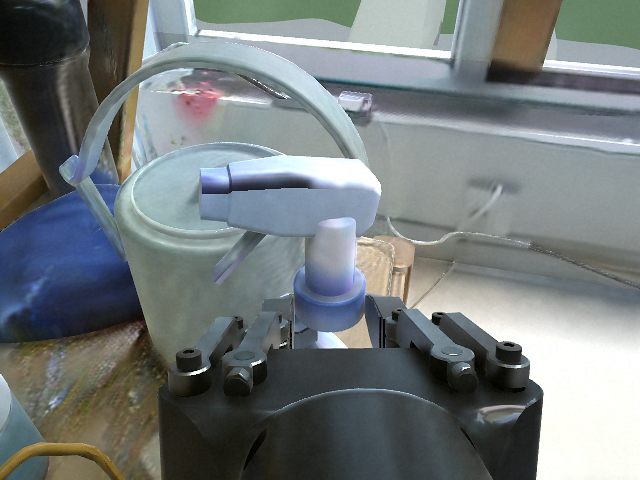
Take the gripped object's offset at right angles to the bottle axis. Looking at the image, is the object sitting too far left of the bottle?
No
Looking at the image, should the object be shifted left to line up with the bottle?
Yes
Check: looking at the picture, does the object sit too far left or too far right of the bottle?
Too far right
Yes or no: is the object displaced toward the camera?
Yes
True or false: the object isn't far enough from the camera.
True
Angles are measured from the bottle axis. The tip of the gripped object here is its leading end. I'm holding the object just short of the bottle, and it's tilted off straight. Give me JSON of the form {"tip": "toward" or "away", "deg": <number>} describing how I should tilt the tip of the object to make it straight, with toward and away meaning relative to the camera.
{"tip": "away", "deg": 5}
